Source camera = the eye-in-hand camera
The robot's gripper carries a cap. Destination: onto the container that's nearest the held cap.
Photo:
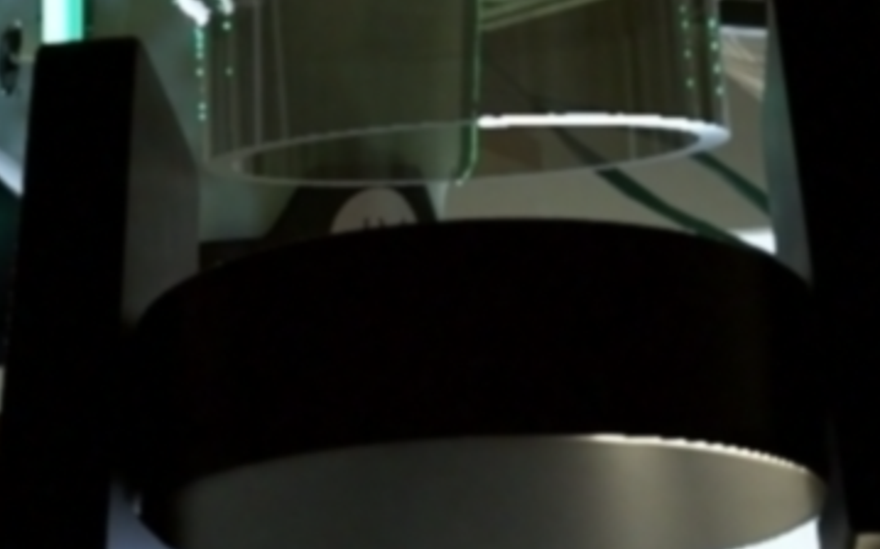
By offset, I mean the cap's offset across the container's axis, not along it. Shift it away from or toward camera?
Away

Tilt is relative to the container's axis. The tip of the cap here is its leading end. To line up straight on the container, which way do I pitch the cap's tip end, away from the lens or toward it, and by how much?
Toward the lens, 15°

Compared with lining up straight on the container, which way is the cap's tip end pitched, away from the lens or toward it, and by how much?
Away from the lens, 15°

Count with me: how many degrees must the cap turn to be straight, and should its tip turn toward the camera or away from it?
15 degrees, toward the camera.
